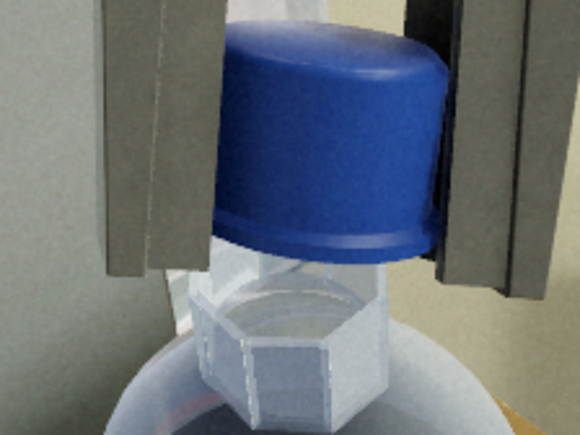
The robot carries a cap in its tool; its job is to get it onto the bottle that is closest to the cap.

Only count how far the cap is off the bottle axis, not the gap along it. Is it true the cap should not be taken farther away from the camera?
Yes

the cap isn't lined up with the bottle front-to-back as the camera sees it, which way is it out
back, away from the camera

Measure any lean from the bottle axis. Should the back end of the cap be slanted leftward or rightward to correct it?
It should be slanted leftward.

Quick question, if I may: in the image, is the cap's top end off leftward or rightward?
It is off 10° rightward.

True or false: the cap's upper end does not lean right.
false

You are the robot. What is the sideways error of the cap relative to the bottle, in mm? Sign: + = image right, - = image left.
+2.9 mm

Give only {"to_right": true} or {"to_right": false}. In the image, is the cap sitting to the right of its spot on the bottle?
{"to_right": true}

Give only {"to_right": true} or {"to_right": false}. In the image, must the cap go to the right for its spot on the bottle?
{"to_right": false}

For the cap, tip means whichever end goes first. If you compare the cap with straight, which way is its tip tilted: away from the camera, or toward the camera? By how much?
Toward the camera, 29 degrees
